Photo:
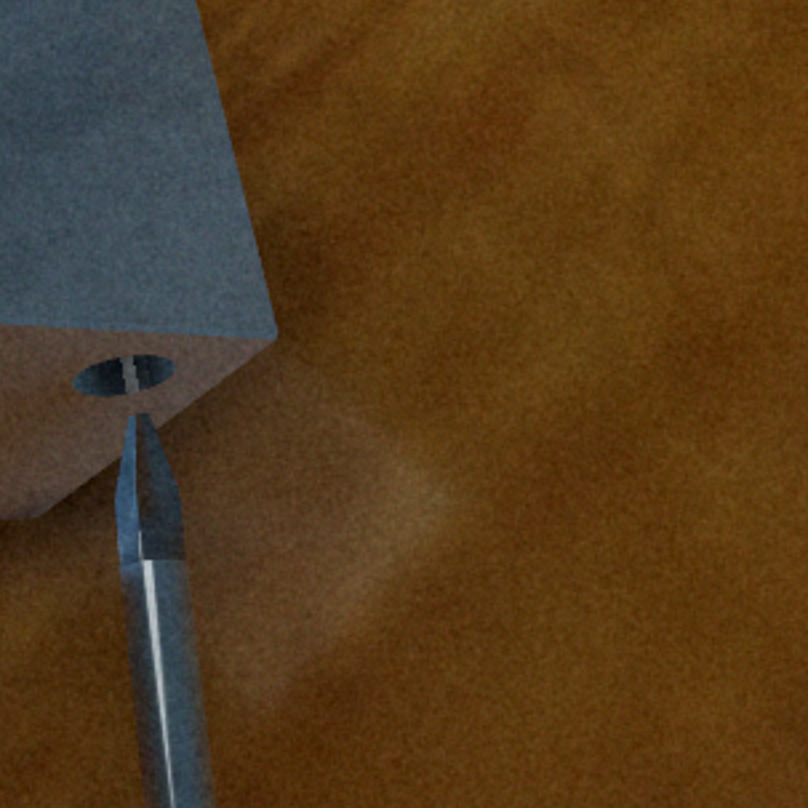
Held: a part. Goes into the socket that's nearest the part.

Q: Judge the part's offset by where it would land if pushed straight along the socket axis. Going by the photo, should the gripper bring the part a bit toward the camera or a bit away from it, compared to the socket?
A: A bit away from the camera, 5.3 mm.
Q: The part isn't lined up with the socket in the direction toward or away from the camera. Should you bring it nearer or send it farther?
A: Farther
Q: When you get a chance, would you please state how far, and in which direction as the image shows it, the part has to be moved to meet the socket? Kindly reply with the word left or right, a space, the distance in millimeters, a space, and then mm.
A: left 0.7 mm
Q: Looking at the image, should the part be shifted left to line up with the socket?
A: Yes
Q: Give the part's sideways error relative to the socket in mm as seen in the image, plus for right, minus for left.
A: +0.7 mm
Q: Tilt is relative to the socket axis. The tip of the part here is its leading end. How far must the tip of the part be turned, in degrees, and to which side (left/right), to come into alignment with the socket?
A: 5 degrees, left
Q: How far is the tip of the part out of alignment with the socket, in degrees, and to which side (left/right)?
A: 5 degrees, right
